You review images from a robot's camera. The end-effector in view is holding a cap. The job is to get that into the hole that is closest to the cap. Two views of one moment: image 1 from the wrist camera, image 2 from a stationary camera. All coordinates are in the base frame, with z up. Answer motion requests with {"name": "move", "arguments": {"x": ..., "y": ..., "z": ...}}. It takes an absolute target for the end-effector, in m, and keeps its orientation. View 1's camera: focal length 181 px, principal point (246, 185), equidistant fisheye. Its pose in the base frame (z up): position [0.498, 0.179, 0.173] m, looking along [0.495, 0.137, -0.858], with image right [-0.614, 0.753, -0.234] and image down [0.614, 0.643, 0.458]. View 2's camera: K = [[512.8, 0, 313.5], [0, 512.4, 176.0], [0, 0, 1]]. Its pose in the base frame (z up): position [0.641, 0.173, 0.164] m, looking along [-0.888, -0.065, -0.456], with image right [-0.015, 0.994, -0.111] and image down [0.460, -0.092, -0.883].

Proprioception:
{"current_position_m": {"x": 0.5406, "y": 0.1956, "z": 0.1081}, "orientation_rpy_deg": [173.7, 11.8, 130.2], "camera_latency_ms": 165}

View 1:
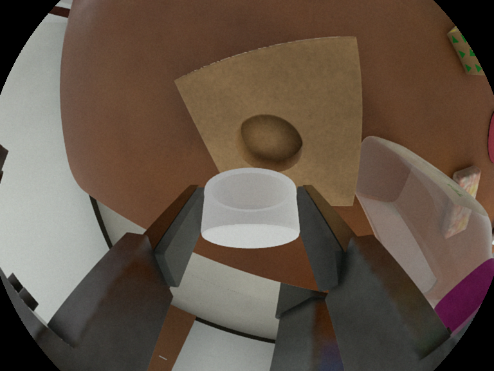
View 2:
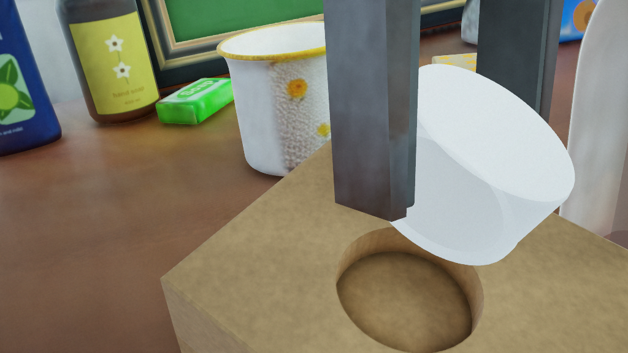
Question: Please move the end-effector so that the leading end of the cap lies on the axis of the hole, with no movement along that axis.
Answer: {"name": "move", "arguments": {"x": 0.5405, "y": 0.1957, "z": 0.1081}}
